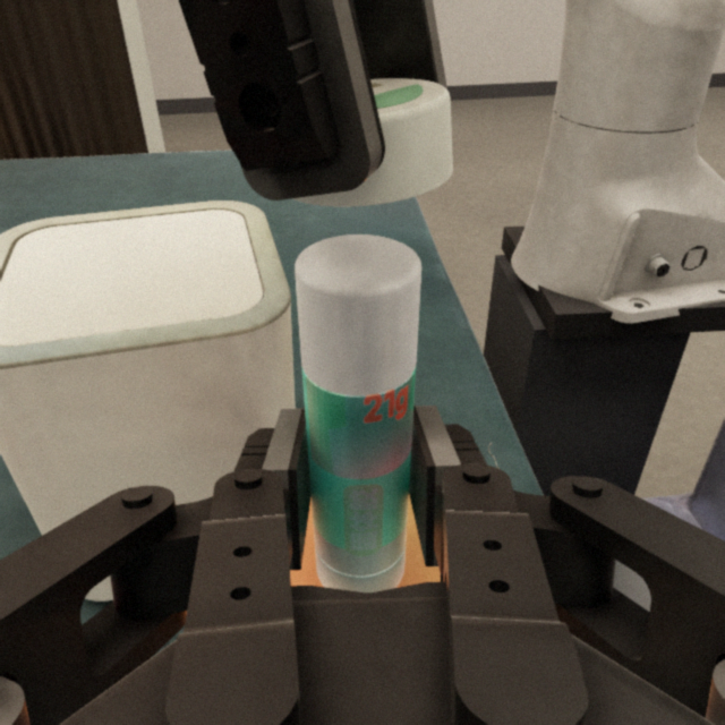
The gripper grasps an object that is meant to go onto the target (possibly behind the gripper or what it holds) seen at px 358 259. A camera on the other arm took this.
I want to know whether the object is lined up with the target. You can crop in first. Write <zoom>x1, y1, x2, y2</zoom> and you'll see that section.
<zoom>240, 70, 490, 320</zoom>
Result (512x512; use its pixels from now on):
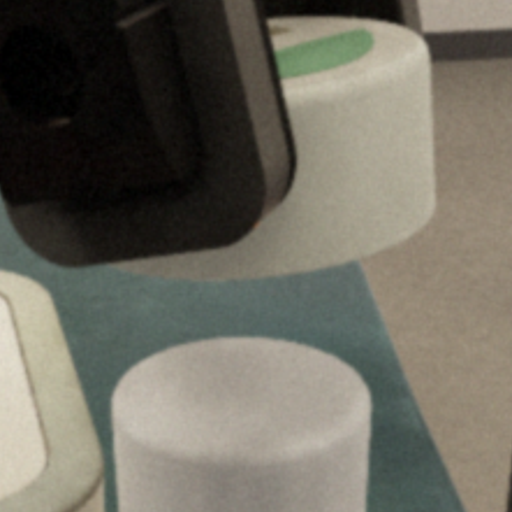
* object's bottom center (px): [257, 217]
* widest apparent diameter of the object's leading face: 353 px
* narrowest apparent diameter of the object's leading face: 111 px
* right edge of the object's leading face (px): [433, 201]
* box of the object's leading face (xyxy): [81, 166, 434, 281]
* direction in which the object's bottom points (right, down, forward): [0.09, 0.83, 0.55]
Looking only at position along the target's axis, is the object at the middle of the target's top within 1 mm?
no
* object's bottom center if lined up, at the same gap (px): [238, 234]
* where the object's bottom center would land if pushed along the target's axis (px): [258, 369]
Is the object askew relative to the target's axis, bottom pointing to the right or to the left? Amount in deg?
4.7 degrees right
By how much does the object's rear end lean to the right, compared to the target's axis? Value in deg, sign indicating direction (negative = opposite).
-4.7
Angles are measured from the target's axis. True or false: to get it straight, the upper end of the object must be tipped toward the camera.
True
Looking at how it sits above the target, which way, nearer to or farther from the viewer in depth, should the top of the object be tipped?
Toward the viewer
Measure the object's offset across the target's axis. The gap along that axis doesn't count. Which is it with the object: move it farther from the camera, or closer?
Move it closer to the camera, 4 mm.
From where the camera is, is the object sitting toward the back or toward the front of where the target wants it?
back
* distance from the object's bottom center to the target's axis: 4 mm
